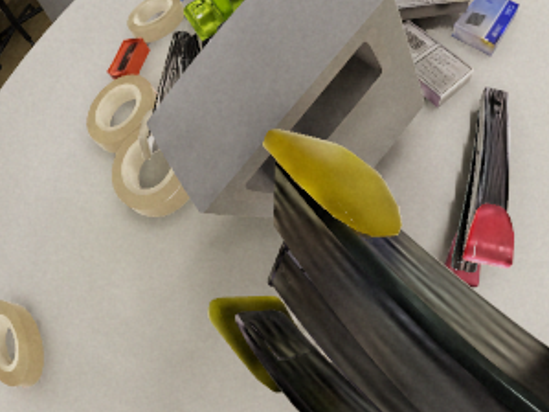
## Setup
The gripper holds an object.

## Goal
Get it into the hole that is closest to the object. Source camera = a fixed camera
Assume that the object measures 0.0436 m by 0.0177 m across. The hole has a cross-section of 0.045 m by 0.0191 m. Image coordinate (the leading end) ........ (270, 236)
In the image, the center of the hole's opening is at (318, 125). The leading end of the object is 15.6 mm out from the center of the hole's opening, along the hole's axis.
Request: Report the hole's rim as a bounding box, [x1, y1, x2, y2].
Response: [239, 38, 383, 195]

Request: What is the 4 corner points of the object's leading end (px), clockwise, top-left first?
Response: (267, 123), (344, 144), (272, 310), (200, 312)

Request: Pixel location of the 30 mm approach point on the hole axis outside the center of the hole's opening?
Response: (412, 206)

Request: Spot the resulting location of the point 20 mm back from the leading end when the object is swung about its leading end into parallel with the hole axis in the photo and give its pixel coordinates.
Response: (342, 312)

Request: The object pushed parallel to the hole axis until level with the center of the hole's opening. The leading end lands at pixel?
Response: (226, 182)

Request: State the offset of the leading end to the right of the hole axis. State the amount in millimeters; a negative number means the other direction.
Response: -24

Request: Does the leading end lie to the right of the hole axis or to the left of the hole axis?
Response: left

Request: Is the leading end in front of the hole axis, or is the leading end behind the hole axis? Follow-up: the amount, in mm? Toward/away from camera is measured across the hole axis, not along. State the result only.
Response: in front, 10 mm

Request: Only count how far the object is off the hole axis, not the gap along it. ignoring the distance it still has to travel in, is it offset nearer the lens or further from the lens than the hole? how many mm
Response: nearer the lens, 10 mm

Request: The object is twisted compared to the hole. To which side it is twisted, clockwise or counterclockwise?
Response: Counterclockwise

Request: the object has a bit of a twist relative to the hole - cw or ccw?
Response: ccw

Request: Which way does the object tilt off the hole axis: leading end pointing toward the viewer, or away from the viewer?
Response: away

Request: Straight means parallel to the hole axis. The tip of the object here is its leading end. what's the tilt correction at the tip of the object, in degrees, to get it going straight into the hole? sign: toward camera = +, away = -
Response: +27°
